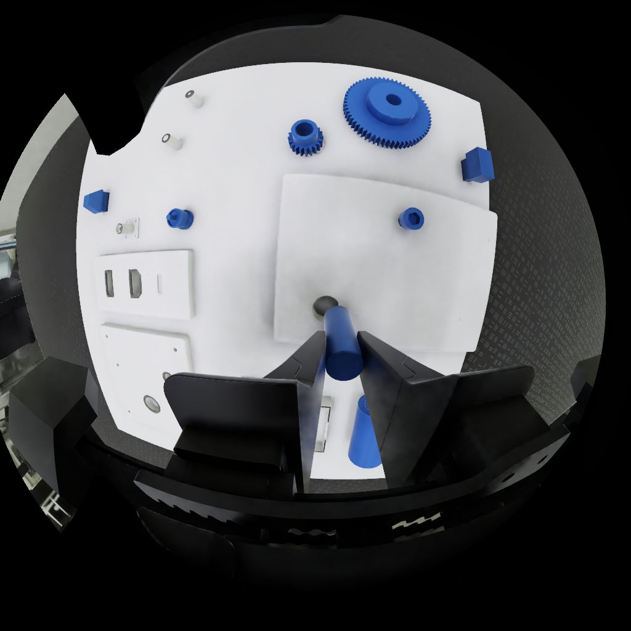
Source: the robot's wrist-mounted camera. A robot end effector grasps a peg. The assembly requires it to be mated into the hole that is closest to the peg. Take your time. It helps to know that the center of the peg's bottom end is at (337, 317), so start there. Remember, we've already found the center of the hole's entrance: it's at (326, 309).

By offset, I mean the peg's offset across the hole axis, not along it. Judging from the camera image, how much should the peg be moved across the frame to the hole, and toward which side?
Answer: 6 mm toward the left

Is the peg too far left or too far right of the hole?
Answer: right

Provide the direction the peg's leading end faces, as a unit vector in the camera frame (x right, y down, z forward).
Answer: [0.02, -0.41, 0.91]

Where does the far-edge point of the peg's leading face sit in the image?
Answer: (339, 329)

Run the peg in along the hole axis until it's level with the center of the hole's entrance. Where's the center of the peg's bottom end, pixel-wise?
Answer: (336, 315)

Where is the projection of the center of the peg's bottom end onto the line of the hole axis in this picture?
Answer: (326, 311)

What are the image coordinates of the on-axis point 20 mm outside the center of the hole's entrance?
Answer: (327, 318)

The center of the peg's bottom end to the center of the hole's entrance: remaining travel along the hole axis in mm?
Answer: Can't tell exactly when looking along the axis: roughly 0 to 12 mm. A look from the side would settle it.

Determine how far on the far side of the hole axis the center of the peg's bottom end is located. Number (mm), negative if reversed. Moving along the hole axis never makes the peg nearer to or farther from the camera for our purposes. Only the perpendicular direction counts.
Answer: 5

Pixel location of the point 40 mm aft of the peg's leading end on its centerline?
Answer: (343, 355)

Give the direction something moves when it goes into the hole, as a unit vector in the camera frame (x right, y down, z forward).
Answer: [0.02, -0.27, 0.96]

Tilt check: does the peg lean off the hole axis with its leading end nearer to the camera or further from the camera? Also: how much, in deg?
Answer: nearer, 8°

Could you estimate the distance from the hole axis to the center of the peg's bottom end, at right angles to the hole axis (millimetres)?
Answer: 8 mm
